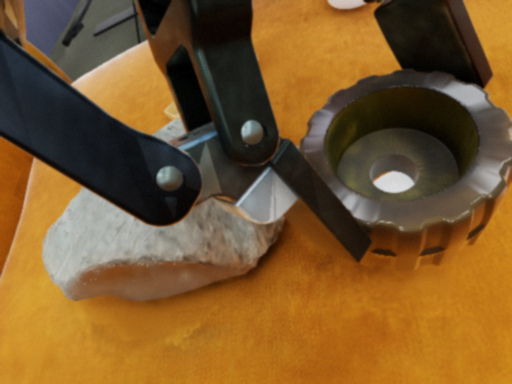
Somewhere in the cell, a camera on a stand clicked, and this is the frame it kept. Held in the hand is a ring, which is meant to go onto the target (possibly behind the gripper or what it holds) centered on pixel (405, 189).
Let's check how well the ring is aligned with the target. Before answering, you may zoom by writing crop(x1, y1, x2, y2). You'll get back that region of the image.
crop(202, 50, 512, 360)
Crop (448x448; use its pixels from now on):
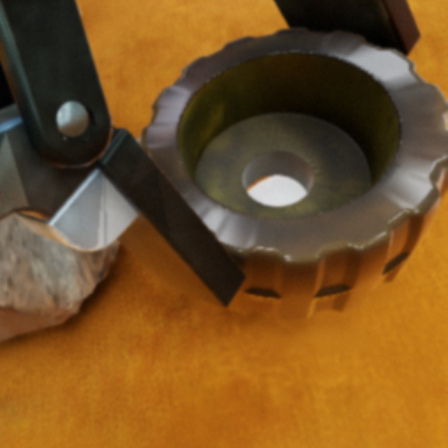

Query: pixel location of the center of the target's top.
(293, 202)

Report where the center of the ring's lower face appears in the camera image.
(275, 202)

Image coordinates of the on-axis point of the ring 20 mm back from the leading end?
(277, 159)

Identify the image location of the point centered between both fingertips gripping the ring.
(297, 181)

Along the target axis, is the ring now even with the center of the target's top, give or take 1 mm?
No

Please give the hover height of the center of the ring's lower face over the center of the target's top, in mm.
7.1

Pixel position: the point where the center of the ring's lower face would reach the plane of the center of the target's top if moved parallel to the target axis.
(276, 216)

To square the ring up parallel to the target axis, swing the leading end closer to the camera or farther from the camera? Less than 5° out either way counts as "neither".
neither

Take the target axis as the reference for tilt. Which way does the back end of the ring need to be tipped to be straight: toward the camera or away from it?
The back end needs to be tipped away from the camera.

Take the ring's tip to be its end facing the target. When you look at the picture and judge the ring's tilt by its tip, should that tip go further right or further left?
The tip should go further right.

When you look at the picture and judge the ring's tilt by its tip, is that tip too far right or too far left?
The tip is too far left.

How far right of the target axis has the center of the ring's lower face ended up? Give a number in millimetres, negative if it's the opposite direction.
-4.4

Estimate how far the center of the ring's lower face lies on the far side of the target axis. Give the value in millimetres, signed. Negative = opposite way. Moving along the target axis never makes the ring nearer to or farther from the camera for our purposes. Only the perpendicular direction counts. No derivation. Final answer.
-4.1
